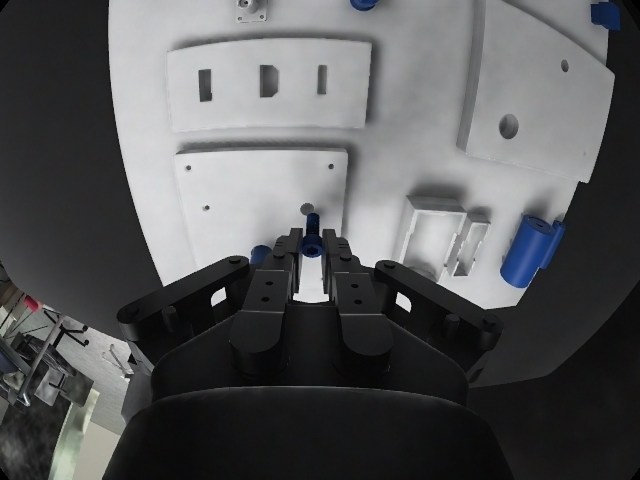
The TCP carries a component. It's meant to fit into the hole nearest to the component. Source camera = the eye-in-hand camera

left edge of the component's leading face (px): (306, 216)
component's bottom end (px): (313, 216)
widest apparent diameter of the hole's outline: 14 px
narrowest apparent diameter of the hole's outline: 12 px
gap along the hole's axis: 2.4 mm
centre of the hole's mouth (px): (307, 209)
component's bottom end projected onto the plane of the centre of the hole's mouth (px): (313, 215)
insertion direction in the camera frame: [-0.02, -0.57, 0.82]
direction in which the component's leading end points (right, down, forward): [0.00, -0.76, 0.65]
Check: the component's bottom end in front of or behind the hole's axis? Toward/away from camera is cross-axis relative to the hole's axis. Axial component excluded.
behind
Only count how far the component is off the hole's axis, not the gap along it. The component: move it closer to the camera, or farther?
Closer
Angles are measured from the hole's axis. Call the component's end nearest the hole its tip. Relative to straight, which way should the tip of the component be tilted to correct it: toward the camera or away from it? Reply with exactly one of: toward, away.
away
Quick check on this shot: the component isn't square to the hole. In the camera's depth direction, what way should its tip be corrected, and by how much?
Away from the camera, 15°
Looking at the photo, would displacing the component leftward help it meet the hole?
Yes
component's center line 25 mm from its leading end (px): (312, 246)
